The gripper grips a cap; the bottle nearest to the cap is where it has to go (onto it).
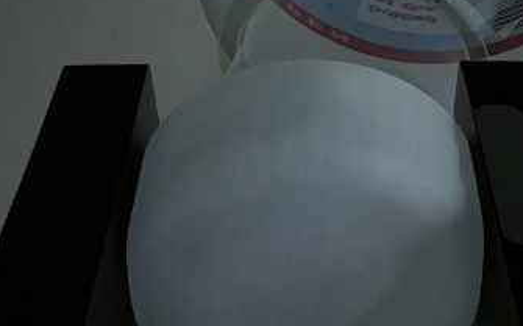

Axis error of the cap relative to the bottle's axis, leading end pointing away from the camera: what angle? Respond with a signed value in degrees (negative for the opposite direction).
5
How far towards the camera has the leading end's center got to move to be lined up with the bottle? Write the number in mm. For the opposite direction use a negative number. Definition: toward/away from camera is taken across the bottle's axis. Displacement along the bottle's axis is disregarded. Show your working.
Leading end at (310,193), bottle at (330,142)
Gap along the axis ≈ 6.2 mm
Pushed straight on, it lands at (326,145)
Its miss has a component of 3.6 px farther from the camera
Scale that way ≈ 8.02 px/mm
Offset = 3.6 / 8.02 = 0.4 mm
Final answer: 0.4
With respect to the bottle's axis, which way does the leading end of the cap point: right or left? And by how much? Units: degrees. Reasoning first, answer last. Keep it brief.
Leading end at (310,193)
10 mm back along its center line: (309,284)
If it were straight, that would be at (280,286)
The difference has a component of 27.8 px right
At about 13.22 px/mm, that's 27.8 / 13.22 = 2.1 mm
Its rear end leans asin(2.1 / 10) = 12° that way, so its leading end points left
Final answer: Left, 12°
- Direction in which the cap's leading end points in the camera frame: [-0.07, -0.57, 0.82]
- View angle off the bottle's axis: 43°
